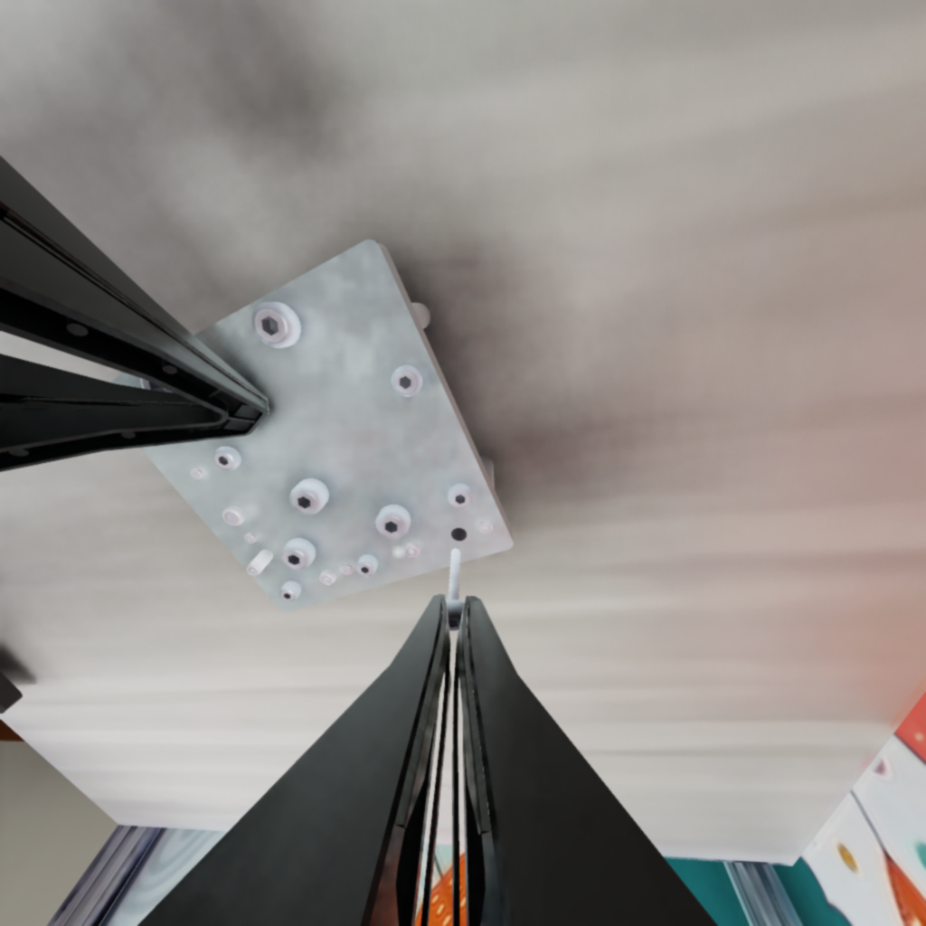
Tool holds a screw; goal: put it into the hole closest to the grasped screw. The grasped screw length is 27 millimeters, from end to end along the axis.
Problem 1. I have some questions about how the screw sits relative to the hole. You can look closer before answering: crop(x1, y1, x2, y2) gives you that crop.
crop(380, 460, 530, 610)
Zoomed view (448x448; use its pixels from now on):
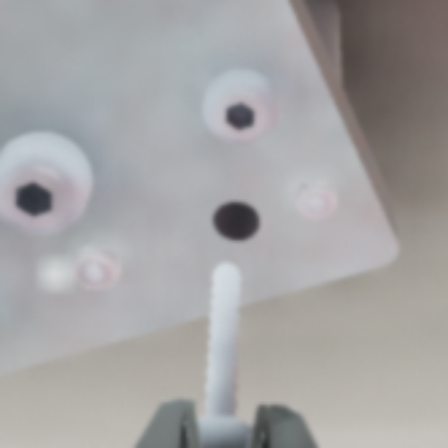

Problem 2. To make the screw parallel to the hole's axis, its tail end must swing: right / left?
Left

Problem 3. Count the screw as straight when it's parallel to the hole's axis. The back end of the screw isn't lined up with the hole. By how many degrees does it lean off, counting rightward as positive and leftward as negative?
+3°

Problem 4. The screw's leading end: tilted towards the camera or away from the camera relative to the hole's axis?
Towards

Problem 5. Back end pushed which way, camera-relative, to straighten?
Toward the camera.

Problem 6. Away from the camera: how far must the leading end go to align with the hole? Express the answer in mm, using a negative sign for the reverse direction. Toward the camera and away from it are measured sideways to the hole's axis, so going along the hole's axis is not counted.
+4.3

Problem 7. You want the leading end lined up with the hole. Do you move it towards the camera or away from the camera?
Away

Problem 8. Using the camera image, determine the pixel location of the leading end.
[226, 271]

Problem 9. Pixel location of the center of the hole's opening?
[236, 221]

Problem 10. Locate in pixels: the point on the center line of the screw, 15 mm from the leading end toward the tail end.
[222, 378]

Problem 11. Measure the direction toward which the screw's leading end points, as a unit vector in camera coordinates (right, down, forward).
[0.01, -0.50, 0.87]

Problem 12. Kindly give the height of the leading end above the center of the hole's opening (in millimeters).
15.2

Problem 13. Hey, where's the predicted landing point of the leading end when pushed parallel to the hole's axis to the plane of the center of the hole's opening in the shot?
[236, 194]

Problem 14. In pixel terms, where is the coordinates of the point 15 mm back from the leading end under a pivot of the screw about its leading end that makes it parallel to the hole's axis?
[214, 368]

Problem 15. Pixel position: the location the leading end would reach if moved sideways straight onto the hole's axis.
[226, 300]
